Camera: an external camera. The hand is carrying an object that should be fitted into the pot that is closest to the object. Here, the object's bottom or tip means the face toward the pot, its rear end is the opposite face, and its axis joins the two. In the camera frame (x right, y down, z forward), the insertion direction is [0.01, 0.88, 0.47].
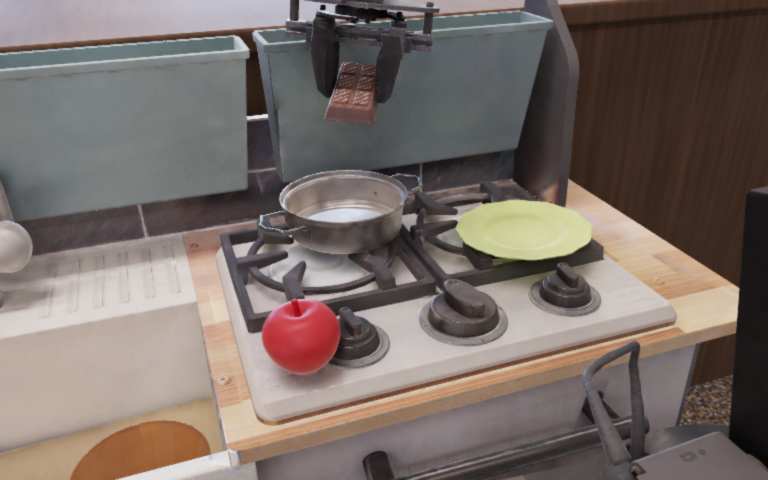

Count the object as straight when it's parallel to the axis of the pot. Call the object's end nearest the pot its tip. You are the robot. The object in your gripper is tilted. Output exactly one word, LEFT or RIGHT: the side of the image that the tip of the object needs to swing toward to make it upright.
RIGHT
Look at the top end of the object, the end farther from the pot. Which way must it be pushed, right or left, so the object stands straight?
Left
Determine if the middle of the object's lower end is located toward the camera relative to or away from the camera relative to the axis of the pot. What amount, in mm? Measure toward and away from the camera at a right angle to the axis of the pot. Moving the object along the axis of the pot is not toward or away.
Toward, 11.9 mm
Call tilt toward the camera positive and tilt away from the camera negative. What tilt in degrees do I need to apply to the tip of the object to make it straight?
+13.2°
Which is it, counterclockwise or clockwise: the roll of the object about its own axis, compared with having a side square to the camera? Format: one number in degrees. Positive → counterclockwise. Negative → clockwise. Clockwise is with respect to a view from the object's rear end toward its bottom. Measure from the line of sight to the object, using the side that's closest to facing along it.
-6.2
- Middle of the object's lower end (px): (355, 98)
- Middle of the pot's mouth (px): (343, 194)
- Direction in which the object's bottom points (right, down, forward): [-0.06, 0.75, 0.65]
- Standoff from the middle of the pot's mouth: 78.4 mm
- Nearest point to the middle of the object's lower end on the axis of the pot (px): (339, 93)
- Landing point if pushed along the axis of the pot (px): (358, 200)
